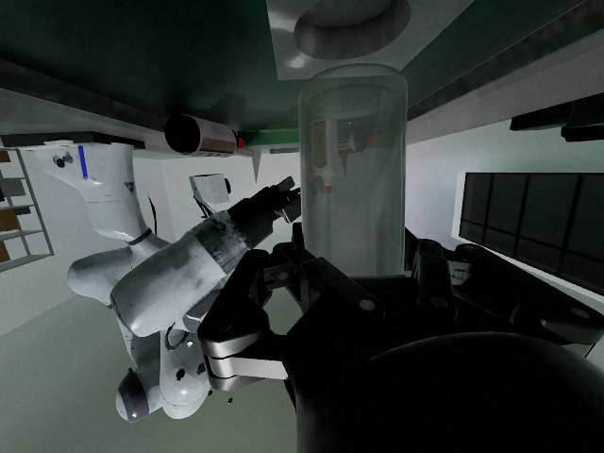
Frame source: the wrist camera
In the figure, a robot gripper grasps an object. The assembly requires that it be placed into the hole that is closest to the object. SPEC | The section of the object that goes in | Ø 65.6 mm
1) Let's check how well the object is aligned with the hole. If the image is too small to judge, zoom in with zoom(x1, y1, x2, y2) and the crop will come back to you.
zoom(110, 0, 480, 370)
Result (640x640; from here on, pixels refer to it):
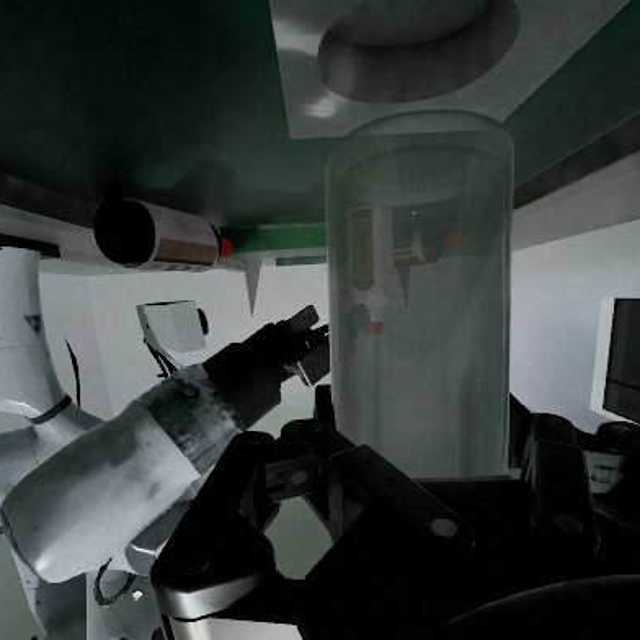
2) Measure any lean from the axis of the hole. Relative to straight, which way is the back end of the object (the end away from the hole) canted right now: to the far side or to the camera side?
Camera side
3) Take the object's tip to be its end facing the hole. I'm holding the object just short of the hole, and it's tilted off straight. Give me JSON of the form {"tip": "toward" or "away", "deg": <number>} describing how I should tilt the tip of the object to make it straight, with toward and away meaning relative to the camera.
{"tip": "toward", "deg": 7}
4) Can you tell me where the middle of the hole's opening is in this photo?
[412, 57]
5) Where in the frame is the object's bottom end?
[413, 158]
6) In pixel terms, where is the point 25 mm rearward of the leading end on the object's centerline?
[413, 229]
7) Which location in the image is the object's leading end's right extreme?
[508, 146]
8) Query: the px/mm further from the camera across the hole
1.7
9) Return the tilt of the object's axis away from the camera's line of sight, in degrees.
66
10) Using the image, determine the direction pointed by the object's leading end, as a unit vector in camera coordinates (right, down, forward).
[-0.03, -0.99, -0.11]
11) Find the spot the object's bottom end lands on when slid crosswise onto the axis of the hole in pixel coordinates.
[412, 158]
